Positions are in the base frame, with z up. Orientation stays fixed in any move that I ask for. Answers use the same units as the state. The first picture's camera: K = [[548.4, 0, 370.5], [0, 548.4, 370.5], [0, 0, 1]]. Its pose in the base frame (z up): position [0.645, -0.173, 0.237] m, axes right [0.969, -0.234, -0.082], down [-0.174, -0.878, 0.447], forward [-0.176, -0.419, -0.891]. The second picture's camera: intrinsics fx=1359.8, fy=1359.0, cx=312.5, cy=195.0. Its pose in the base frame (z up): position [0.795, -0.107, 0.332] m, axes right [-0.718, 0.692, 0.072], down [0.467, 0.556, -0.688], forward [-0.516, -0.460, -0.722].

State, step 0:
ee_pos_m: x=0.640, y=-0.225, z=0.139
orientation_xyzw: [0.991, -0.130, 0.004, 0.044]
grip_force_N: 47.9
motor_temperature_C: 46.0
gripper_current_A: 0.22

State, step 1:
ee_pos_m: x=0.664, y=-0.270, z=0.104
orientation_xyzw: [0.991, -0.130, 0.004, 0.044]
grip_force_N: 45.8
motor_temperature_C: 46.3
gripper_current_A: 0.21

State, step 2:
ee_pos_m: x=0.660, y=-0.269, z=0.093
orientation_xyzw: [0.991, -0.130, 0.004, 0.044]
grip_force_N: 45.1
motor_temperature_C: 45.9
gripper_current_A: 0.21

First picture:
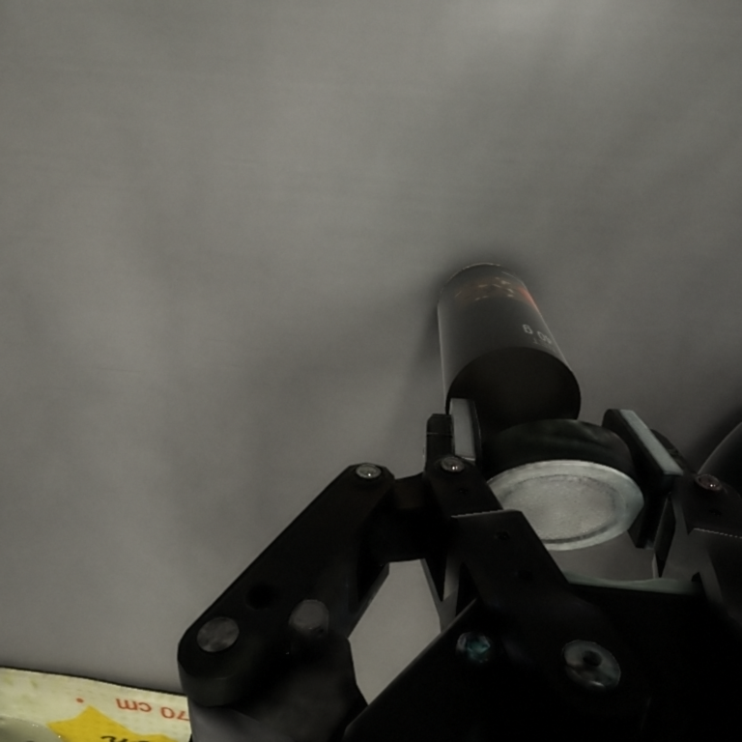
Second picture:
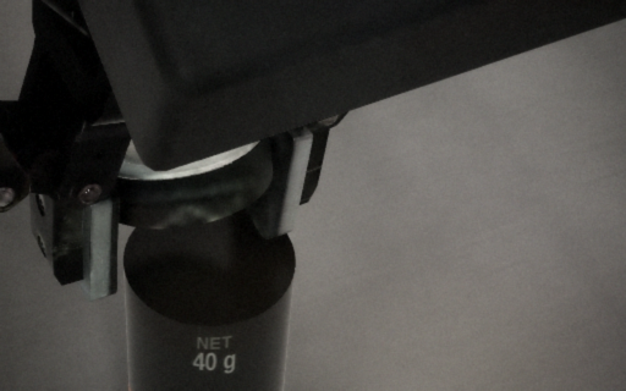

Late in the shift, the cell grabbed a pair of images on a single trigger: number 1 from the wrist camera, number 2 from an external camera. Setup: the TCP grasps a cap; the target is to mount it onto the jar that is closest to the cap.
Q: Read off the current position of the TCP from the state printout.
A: x=0.660, y=-0.269, z=0.093

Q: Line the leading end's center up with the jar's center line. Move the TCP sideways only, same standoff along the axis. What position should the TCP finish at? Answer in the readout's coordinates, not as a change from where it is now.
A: x=0.655, y=-0.265, z=0.093

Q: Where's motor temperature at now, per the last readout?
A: 45.9 C

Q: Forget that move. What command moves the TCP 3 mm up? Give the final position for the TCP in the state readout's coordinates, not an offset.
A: x=0.660, y=-0.269, z=0.096
